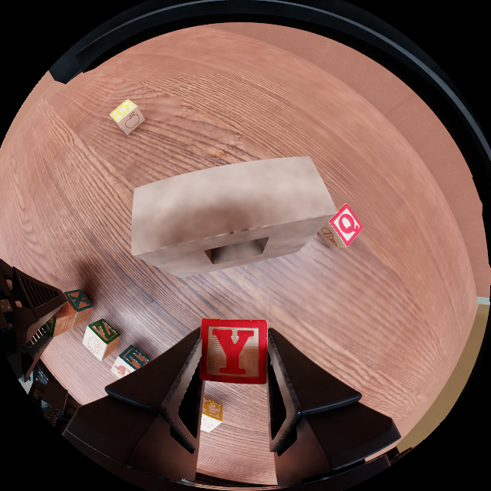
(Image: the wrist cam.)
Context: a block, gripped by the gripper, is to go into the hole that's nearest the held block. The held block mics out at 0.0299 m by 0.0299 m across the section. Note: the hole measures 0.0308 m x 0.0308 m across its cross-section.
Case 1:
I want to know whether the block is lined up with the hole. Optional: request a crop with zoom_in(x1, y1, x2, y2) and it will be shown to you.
zoom_in(120, 210, 330, 420)
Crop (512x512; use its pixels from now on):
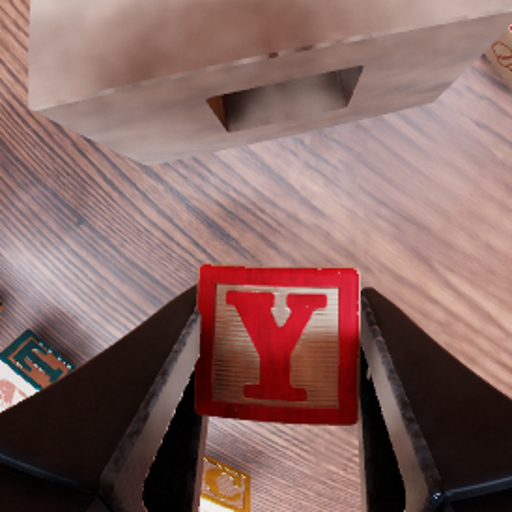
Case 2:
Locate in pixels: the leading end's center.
(287, 269)
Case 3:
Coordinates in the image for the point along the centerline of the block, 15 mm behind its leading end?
(286, 338)
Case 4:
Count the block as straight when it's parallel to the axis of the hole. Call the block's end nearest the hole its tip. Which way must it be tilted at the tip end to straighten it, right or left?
left
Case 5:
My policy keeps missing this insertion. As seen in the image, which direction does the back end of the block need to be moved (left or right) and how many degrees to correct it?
Right, 14 degrees
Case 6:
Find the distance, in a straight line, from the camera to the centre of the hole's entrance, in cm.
9.7 cm
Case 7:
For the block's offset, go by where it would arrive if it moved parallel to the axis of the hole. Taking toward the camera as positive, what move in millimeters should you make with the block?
2.2 mm
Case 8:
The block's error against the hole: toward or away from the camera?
Away
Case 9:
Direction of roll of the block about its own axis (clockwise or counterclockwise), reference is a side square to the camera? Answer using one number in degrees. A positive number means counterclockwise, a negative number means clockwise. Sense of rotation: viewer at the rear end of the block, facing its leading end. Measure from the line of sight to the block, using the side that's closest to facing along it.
8
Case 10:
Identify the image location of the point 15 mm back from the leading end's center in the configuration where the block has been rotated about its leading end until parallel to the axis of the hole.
(303, 335)
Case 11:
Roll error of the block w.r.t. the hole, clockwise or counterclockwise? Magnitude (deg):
6° counterclockwise
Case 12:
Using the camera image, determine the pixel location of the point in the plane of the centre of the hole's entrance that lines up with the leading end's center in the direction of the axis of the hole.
(253, 113)
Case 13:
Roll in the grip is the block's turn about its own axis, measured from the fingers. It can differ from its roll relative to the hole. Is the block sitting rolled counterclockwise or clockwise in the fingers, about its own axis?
counterclockwise
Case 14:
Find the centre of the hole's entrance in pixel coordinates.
(286, 103)
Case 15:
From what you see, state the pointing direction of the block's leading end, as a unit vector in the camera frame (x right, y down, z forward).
[0.01, -0.90, 0.44]
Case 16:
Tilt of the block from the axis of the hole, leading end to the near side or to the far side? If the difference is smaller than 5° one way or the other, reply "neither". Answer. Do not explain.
far side
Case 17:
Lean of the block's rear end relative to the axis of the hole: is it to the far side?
no
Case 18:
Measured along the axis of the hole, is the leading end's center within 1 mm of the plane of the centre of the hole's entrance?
no
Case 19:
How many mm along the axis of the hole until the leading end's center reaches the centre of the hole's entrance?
34.7 mm
